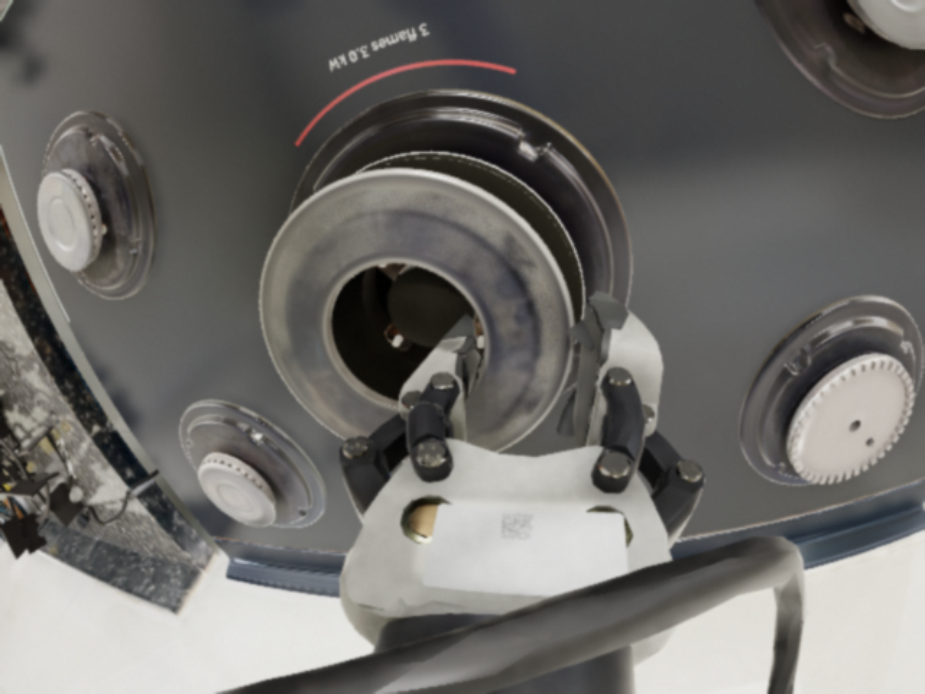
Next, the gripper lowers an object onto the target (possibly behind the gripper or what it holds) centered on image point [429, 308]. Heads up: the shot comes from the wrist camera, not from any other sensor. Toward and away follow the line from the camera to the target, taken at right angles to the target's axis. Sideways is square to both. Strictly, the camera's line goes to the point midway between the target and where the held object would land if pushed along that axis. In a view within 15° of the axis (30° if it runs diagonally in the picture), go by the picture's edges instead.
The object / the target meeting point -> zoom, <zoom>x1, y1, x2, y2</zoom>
<zoom>220, 130, 650, 560</zoom>
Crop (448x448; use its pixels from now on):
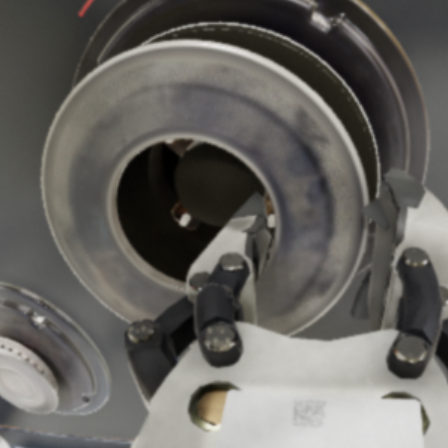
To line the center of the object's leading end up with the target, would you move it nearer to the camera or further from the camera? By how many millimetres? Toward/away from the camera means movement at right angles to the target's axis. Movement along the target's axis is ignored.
nearer, 5.6 mm
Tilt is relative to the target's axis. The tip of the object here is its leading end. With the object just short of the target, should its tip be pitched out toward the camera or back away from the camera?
Out toward the camera
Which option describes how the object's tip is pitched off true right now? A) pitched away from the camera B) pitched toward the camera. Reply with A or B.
A
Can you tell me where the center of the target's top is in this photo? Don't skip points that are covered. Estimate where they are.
(218, 186)
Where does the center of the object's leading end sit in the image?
(193, 215)
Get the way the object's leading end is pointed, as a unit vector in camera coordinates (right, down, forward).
[0.16, -0.47, 0.87]
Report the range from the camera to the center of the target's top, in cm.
20.3 cm
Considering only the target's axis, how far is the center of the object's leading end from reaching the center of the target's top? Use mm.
20.5 mm
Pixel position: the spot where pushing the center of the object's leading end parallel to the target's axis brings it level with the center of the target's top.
(206, 192)
